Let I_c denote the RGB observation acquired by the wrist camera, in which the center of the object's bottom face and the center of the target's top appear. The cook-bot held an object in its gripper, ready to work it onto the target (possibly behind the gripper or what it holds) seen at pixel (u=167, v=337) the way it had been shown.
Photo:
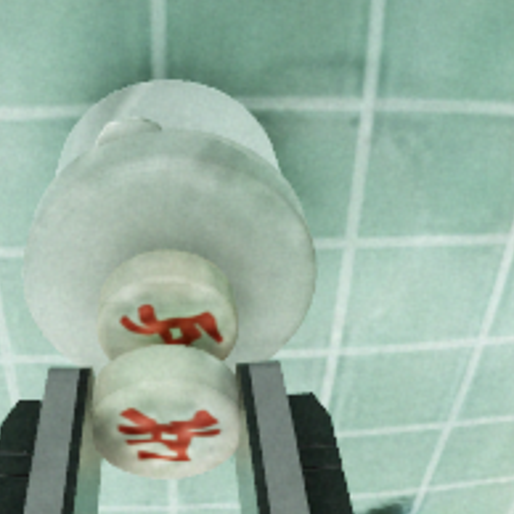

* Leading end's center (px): (165, 392)
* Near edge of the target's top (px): (166, 281)
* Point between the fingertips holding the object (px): (166, 431)
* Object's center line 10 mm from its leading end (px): (166, 439)
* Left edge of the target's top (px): (96, 338)
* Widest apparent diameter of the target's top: 141 px
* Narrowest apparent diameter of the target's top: 103 px
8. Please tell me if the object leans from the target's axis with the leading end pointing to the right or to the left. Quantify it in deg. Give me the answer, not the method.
0°
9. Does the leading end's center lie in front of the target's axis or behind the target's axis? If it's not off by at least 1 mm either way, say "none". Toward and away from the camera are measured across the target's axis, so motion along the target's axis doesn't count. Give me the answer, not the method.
Behind
